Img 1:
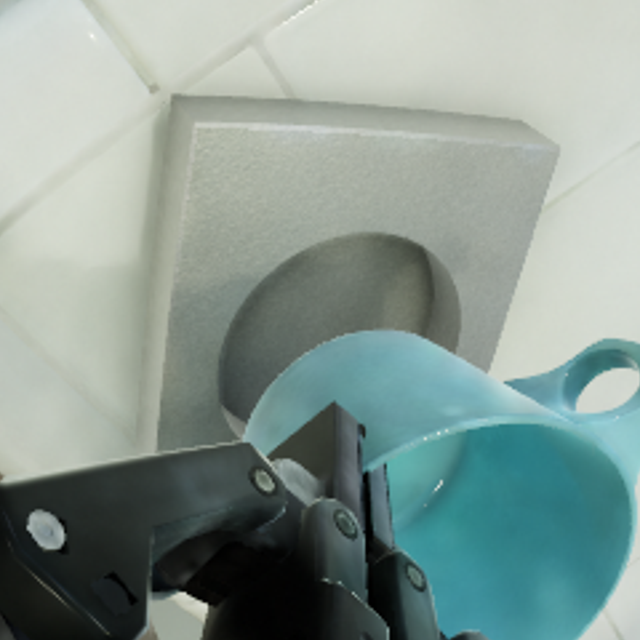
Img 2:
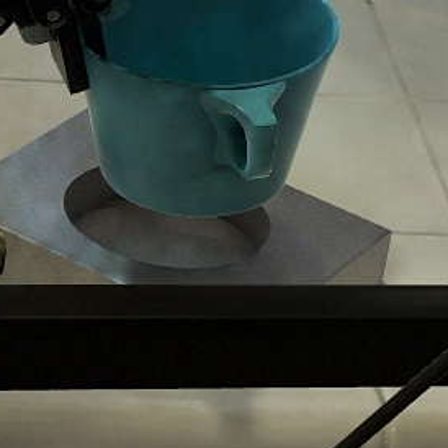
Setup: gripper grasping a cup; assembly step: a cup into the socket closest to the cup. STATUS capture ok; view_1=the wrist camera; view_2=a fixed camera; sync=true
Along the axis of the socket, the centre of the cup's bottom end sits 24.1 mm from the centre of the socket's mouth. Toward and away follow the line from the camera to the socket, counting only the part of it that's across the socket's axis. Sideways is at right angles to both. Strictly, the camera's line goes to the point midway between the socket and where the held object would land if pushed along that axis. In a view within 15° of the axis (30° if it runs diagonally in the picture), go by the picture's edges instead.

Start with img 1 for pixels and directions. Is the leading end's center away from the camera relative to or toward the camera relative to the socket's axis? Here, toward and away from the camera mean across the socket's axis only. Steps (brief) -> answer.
Img 1: leading end at (356, 438), socket at (345, 357)
Img 2: leading end at (193, 173), socket at (167, 212)
Let g be the gap along the axis, d the offset away from img 1's camera, and s the offset to the right in img 1
s ≈ -10.6 mm
In img 1 it looks 19.8 mm out along the axis: 0.66 g + 0.75 d + 0.02 s = 19.8
In img 2 it looks 7.3 mm across the axis (right is positive): 0.98 d - 0.18 s = 7.3
Solving: g = 24.1 mm, d = 5.5 mm
Final answer: away

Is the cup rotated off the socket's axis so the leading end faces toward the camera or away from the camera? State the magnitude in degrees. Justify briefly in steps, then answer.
If it were straight, the cup would be seen about 46° from end-on
It's seen about 41° from end-on
Its rear end leans 46 - 41 = 5° toward the camera, so its leading end points away from the camera
Final answer: away, 5°

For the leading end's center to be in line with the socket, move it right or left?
right

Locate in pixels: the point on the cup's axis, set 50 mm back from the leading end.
(434, 553)

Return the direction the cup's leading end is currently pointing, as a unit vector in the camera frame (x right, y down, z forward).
[-0.43, -0.59, 0.69]

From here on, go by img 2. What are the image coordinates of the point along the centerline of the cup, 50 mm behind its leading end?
(200, 53)

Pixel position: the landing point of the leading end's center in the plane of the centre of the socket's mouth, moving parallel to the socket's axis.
(184, 228)

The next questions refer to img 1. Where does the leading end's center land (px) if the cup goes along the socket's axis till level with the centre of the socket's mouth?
(323, 389)

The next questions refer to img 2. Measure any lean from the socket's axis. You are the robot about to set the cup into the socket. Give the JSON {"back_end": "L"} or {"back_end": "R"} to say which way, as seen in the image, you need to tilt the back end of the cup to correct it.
{"back_end": "R"}

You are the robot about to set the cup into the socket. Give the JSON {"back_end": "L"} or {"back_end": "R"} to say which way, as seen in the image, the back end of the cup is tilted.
{"back_end": "L"}

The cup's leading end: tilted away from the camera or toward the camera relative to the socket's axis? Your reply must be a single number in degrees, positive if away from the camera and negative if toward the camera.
1

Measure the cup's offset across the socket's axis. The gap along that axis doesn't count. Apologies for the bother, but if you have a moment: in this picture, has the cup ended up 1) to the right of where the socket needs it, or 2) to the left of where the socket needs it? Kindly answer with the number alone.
1

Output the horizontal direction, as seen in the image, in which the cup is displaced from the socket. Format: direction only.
right
